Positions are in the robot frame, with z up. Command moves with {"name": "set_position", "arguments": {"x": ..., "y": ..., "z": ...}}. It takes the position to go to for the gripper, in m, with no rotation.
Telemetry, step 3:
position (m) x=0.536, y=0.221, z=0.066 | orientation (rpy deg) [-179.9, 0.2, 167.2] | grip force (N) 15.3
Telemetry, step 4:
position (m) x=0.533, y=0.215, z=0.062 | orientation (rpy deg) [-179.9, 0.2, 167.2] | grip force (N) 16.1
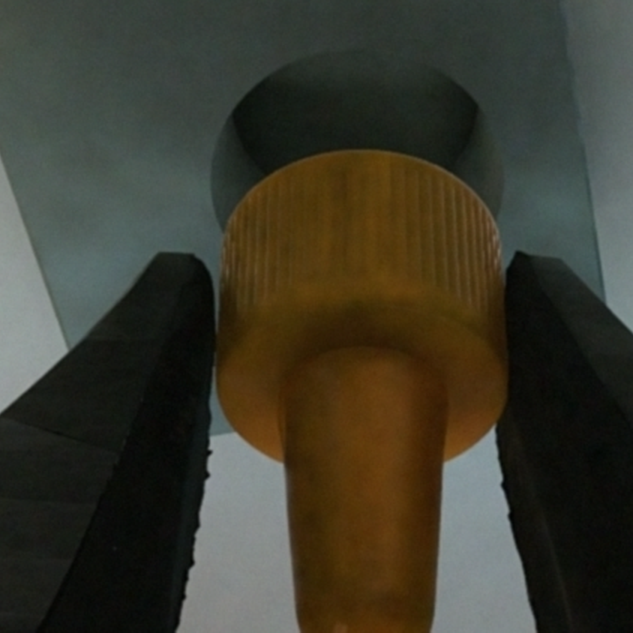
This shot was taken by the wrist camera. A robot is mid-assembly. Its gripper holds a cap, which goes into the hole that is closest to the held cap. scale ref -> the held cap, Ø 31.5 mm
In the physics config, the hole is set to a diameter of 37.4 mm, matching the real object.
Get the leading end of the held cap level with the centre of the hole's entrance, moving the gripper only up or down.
{"name": "set_position", "arguments": {"x": 0.533, "y": 0.215, "z": 0.046}}

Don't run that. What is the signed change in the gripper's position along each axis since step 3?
x=-0.003, y=-0.006, z=-0.004

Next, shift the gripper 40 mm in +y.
{"name": "set_position", "arguments": {"x": 0.533, "y": 0.255, "z": 0.062}}
